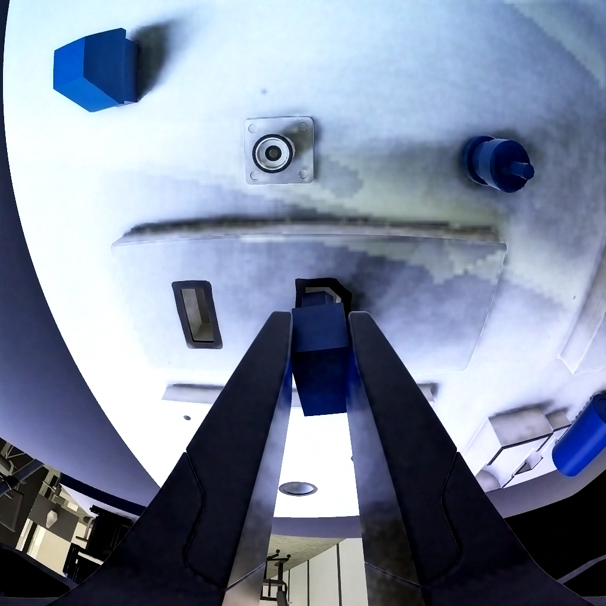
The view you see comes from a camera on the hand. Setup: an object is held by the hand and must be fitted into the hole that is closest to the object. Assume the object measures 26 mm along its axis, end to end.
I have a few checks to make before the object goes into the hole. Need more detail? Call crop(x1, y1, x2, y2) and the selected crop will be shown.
crop(220, 250, 400, 430)
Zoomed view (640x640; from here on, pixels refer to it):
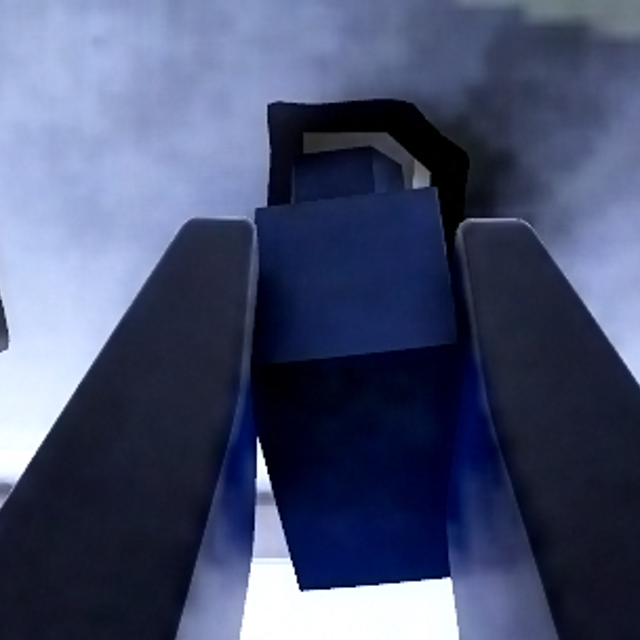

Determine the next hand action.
It's lined up and straight, so push it straight in.

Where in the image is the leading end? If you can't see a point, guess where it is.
(359, 237)

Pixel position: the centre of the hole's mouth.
(365, 234)

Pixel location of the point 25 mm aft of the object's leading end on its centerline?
(370, 471)

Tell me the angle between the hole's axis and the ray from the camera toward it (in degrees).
34 degrees

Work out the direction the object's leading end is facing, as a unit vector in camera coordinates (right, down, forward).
[0.02, -0.54, 0.84]

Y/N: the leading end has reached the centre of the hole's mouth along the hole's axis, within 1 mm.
Yes

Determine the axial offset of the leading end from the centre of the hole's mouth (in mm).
0.7 mm

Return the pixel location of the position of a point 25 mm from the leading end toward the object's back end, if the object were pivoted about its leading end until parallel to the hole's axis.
(377, 464)

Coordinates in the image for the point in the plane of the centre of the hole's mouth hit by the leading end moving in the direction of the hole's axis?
(359, 232)

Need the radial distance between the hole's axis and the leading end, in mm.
0.5 mm
